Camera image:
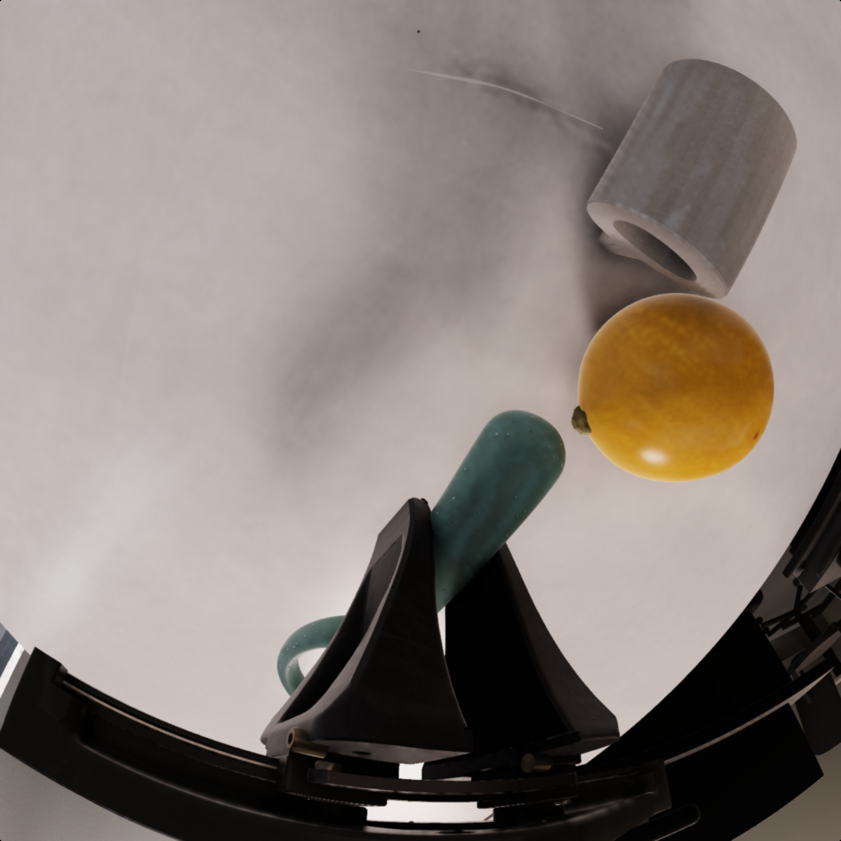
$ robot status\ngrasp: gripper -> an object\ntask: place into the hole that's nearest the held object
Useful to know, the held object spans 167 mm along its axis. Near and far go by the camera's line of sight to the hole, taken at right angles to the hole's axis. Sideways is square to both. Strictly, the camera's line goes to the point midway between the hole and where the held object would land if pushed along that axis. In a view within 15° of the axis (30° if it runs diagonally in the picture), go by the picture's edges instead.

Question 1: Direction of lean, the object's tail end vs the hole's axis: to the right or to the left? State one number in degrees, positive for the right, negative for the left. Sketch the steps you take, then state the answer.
Leading end at (545, 420)
30 mm back along its center line: (479, 507)
If it were straight, that would be at (483, 505)
The difference has a component of 2.3 px to the left
At about 3.58 px/mm, that's 2.3 / 3.58 = 0.6 mm
Its tail end leans asin(0.6 / 30) = 1° that way, so its leading end points to the right
Answer: -1

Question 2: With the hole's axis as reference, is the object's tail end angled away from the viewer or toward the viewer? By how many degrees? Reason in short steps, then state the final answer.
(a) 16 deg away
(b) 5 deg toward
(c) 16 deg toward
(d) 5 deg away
Leading end at (545, 420)
30 mm back along its center line: (479, 507)
If it were straight, that would be at (483, 505)
The difference has a component of 4.4 px toward the viewer
At about 1.74 px/mm, that's 4.4 / 1.74 = 2.5 mm
Its tail end leans asin(2.5 / 30) = 5° that way, so its leading end points away from the viewer
Answer: b

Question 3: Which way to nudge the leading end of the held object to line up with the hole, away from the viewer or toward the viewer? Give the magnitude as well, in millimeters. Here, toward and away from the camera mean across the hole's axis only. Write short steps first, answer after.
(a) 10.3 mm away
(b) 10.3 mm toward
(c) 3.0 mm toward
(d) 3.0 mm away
Leading end at (545, 420), hole at (656, 251)
Gap along the axis ≈ 51.5 mm
Pushed straight in, it lands at (655, 247)
Its miss has a component of 2.9 px toward the viewer
Scale that way ≈ 0.96 px/mm
Offset = 2.9 / 0.96 = 3.0 mm
Answer: d

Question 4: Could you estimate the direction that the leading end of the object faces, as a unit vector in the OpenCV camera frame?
[0.51, -0.79, -0.33]
